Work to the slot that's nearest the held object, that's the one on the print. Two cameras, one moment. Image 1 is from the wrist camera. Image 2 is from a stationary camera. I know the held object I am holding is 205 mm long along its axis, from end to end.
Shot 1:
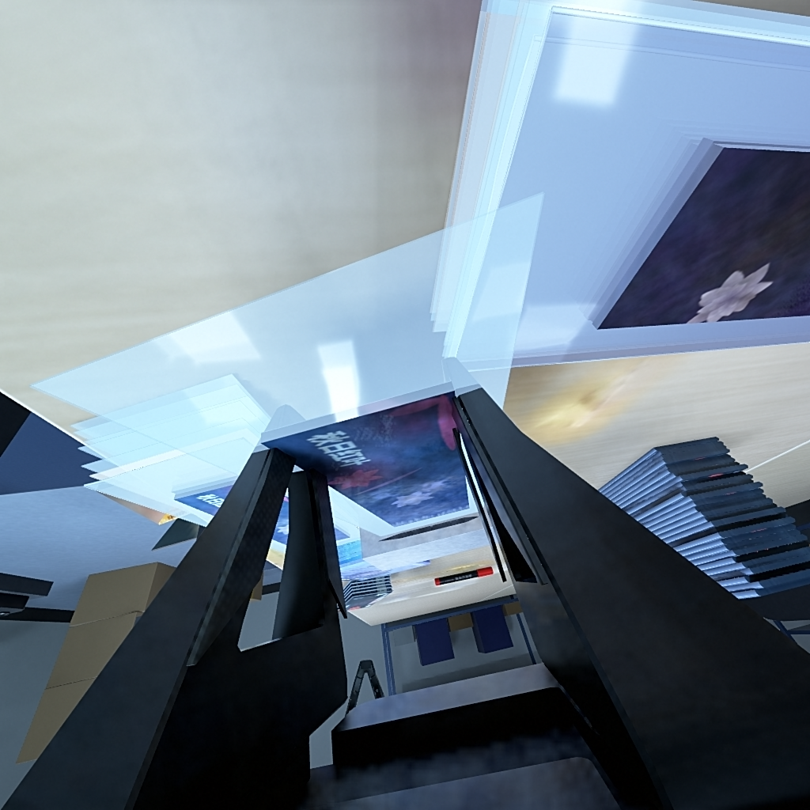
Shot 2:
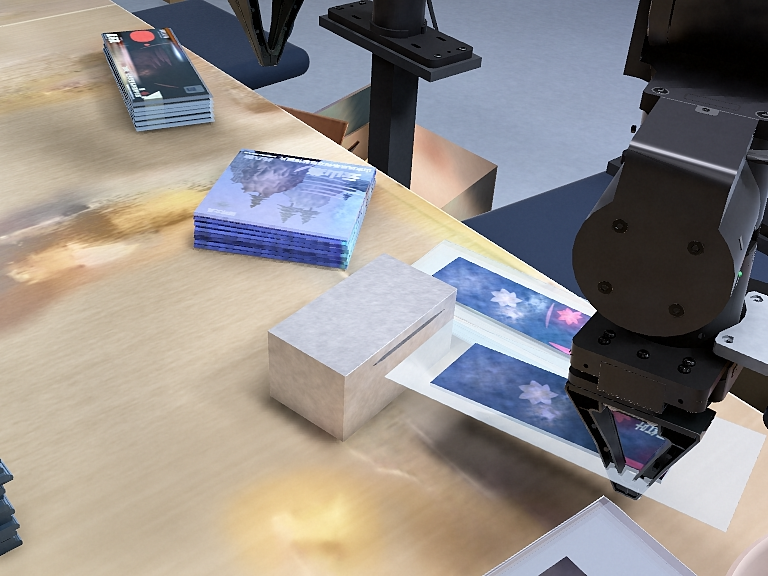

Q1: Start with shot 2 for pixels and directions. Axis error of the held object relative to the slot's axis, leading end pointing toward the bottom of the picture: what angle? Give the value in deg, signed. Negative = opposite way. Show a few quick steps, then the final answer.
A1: Leading end at [419, 346]
50 mm back along its center line: [488, 374]
If it were straight, that would be at [486, 382]
The difference has a component of 7.5 px toward the top of the picture
At about 1.67 px/mm, that's 7.5 / 1.67 = 4.5 mm
Its rear end leans asin(4.5 / 50) = 5° that way, so its leading end points toward the bottom of the picture
So: 5
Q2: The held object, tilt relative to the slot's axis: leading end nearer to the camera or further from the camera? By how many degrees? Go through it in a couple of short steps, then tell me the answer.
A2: If it were straight, the held object would be seen about 65° from end-on
It's seen about 63° from end-on
Its rear end leans 65 - 63 = 2° nearer to the camera, so its leading end points further from the camera
So: further, 2°
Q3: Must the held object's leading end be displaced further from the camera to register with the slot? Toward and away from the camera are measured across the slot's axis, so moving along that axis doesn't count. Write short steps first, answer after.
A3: Shot 2: leading end at [419, 346], slot at [410, 336]
Shot 1: leading end at [431, 523], slot at [428, 528]
Let g be the gap along the axis, d the offset away from shot 2's camera, and s the offset downward in shot 2
s ≈ 2.8 mm
In shot 2 it looks 8.0 mm out along the axis: 0.9 g + 0.43 d = 8.0
In shot 1 it looks 2.2 mm out along the axis: 0.25 g + 0.82 d + 0.51 s = 2.2
Solving: g = 9.9 mm, d = -2.1 mm
So: yes
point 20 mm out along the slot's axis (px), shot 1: [425, 521]
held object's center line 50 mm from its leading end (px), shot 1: [421, 509]
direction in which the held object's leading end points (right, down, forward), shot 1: [0.19, 0.49, 0.85]
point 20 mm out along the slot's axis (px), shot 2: [436, 349]
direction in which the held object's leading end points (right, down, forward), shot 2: [-0.80, -0.31, 0.51]
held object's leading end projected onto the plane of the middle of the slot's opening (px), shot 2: [407, 339]
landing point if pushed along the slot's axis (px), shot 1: [432, 527]
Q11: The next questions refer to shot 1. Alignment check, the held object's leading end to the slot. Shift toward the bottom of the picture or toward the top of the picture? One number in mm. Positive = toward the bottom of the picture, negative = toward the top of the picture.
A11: 1.1
